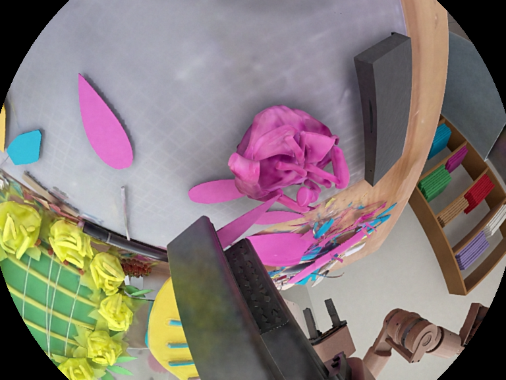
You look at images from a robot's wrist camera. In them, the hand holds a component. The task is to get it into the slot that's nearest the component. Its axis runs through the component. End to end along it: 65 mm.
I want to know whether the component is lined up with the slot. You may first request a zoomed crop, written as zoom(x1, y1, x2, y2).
zoom(130, 40, 390, 300)
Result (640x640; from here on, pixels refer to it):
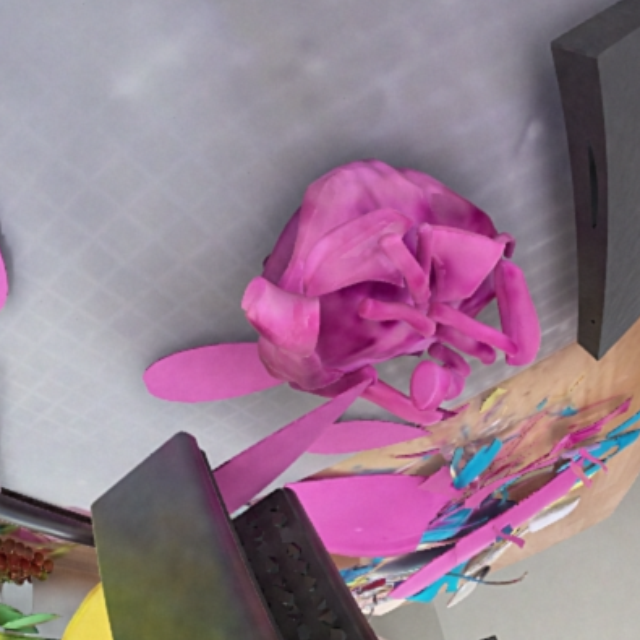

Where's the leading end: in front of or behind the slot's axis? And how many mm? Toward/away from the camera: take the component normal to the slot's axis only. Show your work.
Leading end at [372, 377], slot at [594, 188]
Gap along the axis ≈ 65.2 mm
Pushed straight in, it lands at [602, 178]
Its miss has a component of 13.2 px toward the viewer
Scale that way ≈ 2.58 px/mm
Offset = 13.2 / 2.58 = 5.1 mm
=> in front, 5.1 mm

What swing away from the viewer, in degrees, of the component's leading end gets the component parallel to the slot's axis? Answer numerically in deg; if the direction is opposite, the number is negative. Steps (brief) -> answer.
Leading end at [372, 377]
30 mm back along its center line: [249, 474]
If it were straight, that would be at [249, 476]
The difference has a component of 1.0 px away from the viewer
At about 1.81 px/mm, that's 1.0 / 1.81 = 0.6 mm
Its back end leans asin(0.6 / 30) = 1° that way, so its leading end points toward the viewer
=> 1

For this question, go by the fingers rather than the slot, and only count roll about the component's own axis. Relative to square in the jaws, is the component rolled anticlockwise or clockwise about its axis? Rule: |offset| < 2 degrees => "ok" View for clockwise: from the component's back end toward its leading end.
clockwise

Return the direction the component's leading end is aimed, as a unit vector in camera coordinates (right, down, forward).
[0.77, -0.63, -0.14]

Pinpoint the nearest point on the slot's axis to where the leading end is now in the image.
[374, 379]

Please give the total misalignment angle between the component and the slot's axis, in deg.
1 degree
